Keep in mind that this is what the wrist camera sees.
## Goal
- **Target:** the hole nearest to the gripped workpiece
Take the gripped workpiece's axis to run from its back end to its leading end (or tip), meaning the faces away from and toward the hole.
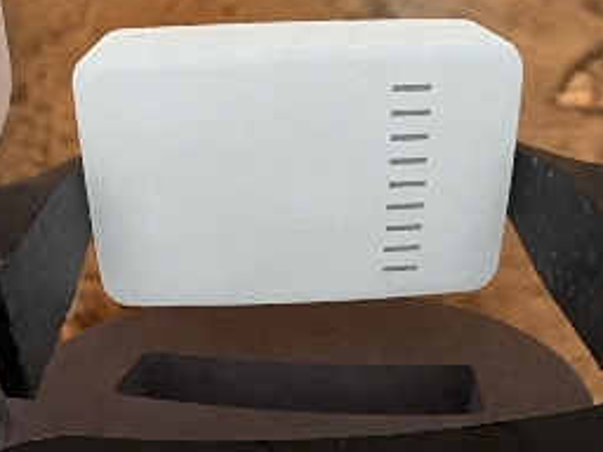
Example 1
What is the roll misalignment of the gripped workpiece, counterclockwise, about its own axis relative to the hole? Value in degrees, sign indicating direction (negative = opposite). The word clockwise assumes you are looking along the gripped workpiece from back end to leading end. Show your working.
Across its leading end, its midline runs from (122, 279) to (471, 265)
Matched to the hole, that would run from (130, 262) to (478, 283)
So it's rolled about 11° counterclockwise
Final answer: +11
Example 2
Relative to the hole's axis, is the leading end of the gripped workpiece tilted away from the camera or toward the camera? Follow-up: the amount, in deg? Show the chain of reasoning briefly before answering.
If it were straight, the gripped workpiece would be seen about 71° from end-on
It's seen about 56° from end-on
Its back end leans 71 - 56 = 15° toward the camera, so its leading end points away from the camera
Final answer: away, 15 degrees
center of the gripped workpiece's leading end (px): (300, 276)
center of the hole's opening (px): (298, 385)
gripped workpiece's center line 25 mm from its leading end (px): (300, 168)
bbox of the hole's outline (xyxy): [109, 350, 486, 414]
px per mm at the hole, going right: 4.5
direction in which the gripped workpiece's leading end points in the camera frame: [0.04, 0.94, 0.33]
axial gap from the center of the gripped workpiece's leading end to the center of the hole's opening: 26.7 mm
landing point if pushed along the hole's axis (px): (299, 386)
